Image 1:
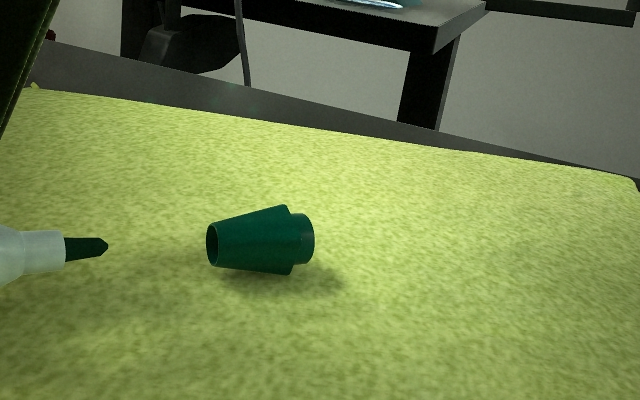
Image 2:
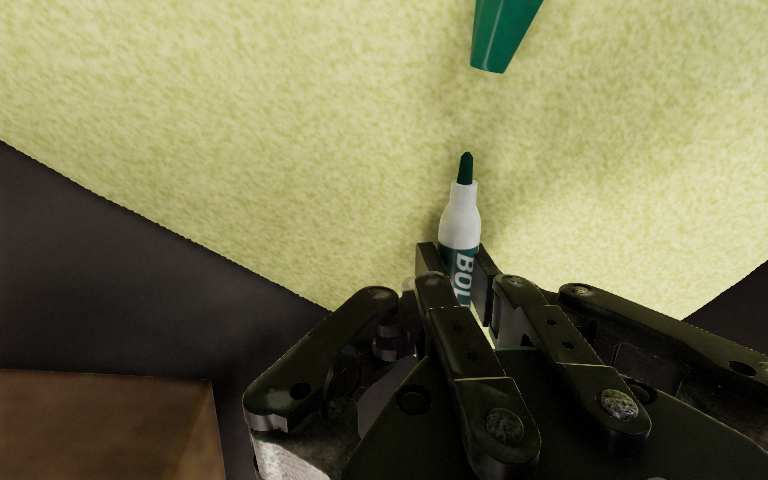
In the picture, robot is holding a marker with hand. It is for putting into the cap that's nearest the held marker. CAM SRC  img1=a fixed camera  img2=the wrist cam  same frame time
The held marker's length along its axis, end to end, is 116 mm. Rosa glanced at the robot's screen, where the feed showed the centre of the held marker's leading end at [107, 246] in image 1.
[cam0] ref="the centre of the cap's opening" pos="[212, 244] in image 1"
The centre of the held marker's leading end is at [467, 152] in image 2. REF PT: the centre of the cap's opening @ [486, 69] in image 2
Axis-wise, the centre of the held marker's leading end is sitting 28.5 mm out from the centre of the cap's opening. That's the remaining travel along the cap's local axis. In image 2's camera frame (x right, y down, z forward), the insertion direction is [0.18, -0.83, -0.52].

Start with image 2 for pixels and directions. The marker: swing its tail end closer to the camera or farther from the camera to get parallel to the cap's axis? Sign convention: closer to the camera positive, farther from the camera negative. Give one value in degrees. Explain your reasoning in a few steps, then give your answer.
Leading end at [467, 152]
50 mm back along its center line: [456, 264]
If it were straight, that would be at [434, 258]
The difference has a component of 0.9 px closer to the camera
At about 1.2 px/mm, that's 0.9 / 1.2 = 0.8 mm
Its tail end leans asin(0.8 / 50) = 1° that way, so its leading end points farther from the camera
Answer: -1
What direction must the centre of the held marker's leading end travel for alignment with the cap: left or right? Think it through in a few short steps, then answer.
Leading end at [467, 152], cap at [486, 69]
Gap along the axis ≈ 28.5 mm
Pushed straight in, it lands at [492, 71]
Its miss has a component of 6.6 px right
Scale that way ≈ 2.97 px/mm
Offset = 6.6 / 2.97 = 2.2 mm
Answer: left
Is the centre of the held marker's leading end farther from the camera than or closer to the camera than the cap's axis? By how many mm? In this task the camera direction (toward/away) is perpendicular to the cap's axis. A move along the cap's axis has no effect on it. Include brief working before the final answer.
Image 2: leading end at [467, 152], cap at [486, 69]
Image 1: leading end at [107, 246], cap at [212, 244]
Let g be the gap along the axis, d the offset away from image 2's camera, and s the offset to the right in image 2
s ≈ 2.2 mm
In image 2 it looks 28.6 mm out along the axis: 1.0 g - 0.08 d = 28.6
In image 1 it looks -1.5 mm across the axis (down is positive): 0.99 d + 0.17 s = -1.5
Solving: g = 28.4 mm, d = -1.9 mm
Answer: closer, 1.9 mm
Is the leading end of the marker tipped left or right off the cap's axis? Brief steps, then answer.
Leading end at [467, 152]
50 mm back along its center line: [456, 264]
If it were straight, that would be at [434, 258]
The difference has a component of 22.4 px right
At about 2.28 px/mm, that's 22.4 / 2.28 = 9.8 mm
Its tail end leans asin(9.8 / 50) = 11° that way, so its leading end points left
Answer: left
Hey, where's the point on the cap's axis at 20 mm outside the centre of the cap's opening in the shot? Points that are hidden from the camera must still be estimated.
[469, 127]
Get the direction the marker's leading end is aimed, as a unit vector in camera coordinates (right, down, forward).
[0.00, -0.88, -0.47]
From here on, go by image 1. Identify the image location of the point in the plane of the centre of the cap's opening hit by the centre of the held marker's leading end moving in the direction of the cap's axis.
[214, 239]
